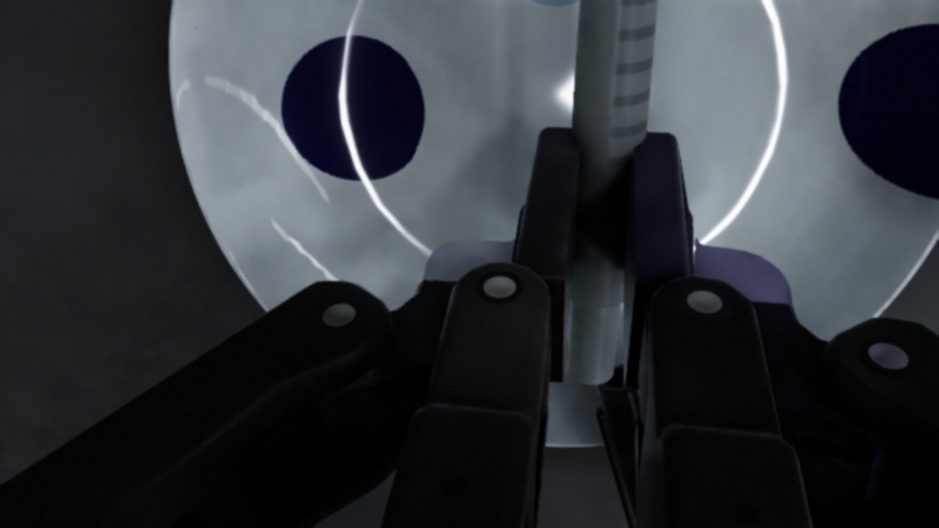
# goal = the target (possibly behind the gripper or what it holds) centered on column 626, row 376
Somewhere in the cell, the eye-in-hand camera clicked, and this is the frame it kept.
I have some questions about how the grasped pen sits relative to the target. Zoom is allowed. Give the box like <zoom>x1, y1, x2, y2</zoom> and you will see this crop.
<zoom>480, 200, 710, 430</zoom>
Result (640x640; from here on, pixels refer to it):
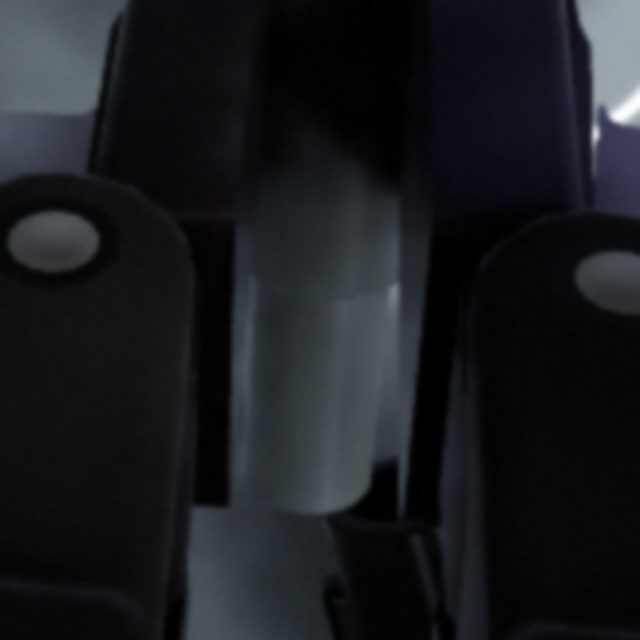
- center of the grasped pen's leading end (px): (306, 472)
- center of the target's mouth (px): (406, 490)
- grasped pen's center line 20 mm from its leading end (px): (325, 223)
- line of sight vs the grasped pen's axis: 51 degrees
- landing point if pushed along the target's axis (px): (326, 544)

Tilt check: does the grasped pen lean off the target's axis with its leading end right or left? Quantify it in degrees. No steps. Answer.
16 degrees left

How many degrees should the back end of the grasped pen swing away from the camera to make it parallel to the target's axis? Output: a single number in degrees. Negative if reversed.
15

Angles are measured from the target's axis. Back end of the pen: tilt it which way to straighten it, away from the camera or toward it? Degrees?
Away from the camera, 15°

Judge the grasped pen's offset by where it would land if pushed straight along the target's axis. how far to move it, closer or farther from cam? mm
farther, 5.3 mm

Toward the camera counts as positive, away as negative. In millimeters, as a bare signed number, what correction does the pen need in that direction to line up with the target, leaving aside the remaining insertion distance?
-5.3
